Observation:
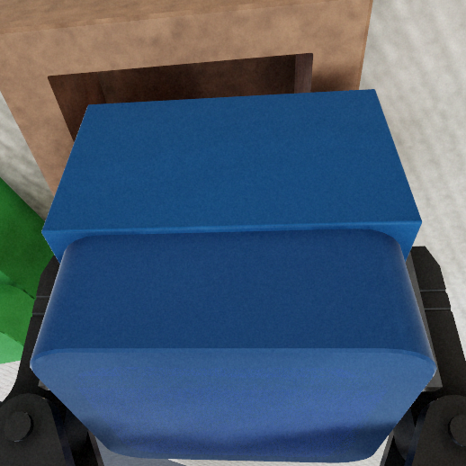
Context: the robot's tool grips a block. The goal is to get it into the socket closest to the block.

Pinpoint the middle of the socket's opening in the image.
x=193, y=168
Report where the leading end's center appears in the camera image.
x=233, y=198
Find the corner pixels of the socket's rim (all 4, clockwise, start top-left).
x=46, y=76, x=313, y=52, x=300, y=235, x=115, y=244
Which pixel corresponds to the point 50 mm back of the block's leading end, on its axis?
x=232, y=378
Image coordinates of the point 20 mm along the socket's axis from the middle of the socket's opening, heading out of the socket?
x=189, y=218
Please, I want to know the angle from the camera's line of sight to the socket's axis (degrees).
40°
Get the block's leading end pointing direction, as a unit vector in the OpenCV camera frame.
[0.04, -0.77, 0.64]
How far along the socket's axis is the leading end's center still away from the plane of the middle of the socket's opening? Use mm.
12.9 mm
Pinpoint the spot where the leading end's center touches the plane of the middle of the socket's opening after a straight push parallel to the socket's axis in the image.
x=233, y=167
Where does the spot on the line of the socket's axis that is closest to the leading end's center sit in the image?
x=191, y=199
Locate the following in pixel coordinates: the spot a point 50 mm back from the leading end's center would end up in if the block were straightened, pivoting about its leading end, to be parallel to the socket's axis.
x=234, y=375
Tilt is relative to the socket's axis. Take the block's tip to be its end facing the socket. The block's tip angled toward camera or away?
toward
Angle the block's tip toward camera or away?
away
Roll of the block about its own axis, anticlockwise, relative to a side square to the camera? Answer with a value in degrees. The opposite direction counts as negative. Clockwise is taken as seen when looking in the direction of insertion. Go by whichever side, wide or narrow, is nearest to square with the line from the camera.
3
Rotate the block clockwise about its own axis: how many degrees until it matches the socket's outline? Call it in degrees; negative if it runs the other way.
-1
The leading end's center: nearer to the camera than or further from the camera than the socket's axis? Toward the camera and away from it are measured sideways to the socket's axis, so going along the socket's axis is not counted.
Nearer
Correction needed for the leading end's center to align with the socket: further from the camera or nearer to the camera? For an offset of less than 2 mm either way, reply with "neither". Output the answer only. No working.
neither
